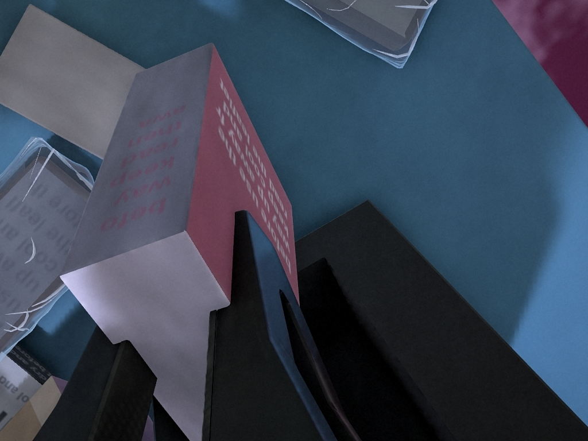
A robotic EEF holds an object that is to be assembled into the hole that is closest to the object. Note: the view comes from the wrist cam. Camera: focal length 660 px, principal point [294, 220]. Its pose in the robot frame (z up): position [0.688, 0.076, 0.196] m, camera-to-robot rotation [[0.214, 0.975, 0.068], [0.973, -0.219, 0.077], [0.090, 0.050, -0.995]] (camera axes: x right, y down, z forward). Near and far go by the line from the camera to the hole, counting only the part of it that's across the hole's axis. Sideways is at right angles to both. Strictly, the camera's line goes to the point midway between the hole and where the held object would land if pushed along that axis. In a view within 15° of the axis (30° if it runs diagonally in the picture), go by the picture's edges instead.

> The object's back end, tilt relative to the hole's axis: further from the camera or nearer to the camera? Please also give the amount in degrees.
Further, 1 degree
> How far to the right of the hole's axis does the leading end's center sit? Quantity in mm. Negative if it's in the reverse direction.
-10.1
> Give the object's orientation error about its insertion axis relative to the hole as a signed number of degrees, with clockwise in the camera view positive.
17°
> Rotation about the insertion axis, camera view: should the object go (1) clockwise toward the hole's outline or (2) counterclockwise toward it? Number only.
2
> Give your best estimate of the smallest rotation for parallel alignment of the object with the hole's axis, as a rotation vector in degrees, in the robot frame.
[0, 1, 1]
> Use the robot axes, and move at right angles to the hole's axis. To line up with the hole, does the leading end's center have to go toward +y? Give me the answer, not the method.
Yes
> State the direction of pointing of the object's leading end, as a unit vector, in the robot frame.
[0.85, 0.23, -0.48]
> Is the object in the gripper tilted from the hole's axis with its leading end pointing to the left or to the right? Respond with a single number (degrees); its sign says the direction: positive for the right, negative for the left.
-1
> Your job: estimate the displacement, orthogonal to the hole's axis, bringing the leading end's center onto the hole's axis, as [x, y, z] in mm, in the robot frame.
[-3.3, 9.5, -0.6]
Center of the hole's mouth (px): [339, 360]
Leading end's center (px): [258, 311]
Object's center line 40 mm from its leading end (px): [171, 162]
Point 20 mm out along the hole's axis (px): [308, 306]
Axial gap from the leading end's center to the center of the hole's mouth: 26.6 mm
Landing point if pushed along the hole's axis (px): [304, 384]
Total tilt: 2 degrees
